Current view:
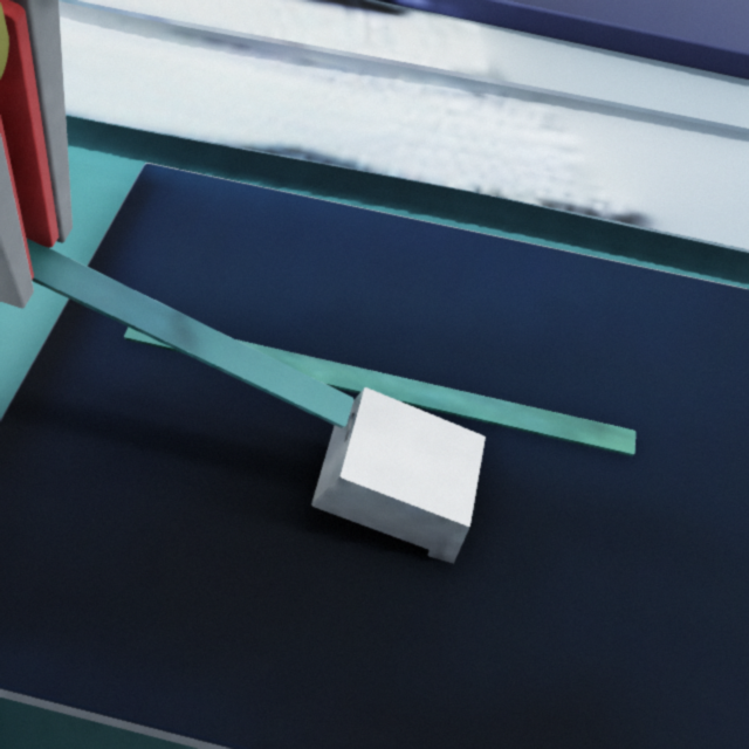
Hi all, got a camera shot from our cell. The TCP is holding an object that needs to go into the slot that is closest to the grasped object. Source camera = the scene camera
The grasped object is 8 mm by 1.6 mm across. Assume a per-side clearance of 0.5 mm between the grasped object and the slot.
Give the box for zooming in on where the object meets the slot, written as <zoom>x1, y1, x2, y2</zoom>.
<zoom>250, 320, 400, 470</zoom>
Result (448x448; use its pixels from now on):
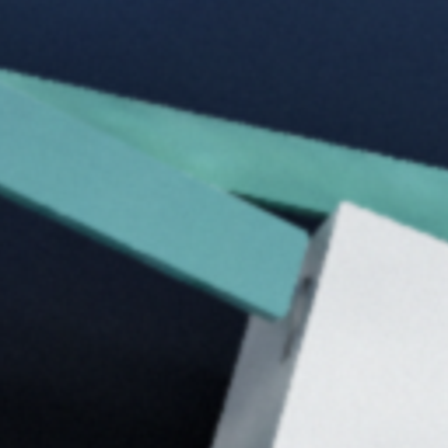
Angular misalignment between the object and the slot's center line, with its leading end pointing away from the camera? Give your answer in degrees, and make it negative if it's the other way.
6.2
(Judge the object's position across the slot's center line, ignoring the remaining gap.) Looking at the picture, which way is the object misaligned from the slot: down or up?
Up
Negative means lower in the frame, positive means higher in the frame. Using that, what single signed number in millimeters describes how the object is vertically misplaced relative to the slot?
+2.5 mm
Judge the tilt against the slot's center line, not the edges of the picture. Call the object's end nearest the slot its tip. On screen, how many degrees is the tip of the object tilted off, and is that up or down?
3.7°, down
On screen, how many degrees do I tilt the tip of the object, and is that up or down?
3.7°, up
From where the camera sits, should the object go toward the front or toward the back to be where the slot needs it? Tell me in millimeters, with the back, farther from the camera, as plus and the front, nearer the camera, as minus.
+4.1 mm
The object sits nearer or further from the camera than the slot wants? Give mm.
Nearer, 4.1 mm.
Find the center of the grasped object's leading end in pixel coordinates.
(294, 279)
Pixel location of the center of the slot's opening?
(297, 314)
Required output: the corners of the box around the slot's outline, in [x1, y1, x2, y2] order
[278, 262, 315, 367]
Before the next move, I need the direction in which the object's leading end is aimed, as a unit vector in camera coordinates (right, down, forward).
[0.85, 0.43, 0.30]
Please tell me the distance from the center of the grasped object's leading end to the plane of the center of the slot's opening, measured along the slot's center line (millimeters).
2.1 mm
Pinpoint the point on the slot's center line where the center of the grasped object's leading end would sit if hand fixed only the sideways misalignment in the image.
(273, 305)
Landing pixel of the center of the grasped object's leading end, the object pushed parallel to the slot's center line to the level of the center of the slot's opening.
(318, 289)
